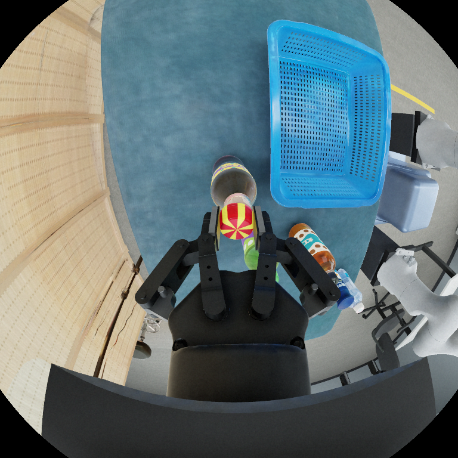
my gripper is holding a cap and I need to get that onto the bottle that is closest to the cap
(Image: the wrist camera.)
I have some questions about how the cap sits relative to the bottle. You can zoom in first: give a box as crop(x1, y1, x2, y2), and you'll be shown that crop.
crop(190, 170, 290, 270)
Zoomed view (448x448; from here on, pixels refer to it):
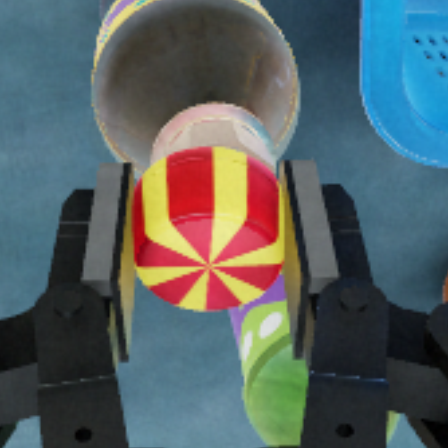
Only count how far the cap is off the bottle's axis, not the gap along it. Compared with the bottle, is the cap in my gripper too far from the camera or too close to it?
It's too close to the camera.
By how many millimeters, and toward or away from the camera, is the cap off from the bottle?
3.0 mm toward the camera.
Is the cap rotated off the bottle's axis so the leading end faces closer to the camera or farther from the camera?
closer
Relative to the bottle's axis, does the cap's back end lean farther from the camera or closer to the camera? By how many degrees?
16.8 degrees farther
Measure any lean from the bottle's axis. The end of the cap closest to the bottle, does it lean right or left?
It leans right.
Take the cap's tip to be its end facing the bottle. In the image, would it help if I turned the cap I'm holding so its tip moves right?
No
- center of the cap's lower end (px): (207, 204)
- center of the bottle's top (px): (221, 195)
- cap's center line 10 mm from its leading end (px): (208, 237)
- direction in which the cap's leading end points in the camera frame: [0.01, -0.73, 0.69]
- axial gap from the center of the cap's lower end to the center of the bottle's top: 9.3 mm
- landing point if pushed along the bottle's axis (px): (204, 186)
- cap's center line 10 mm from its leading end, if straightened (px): (212, 224)
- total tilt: 18.3 degrees
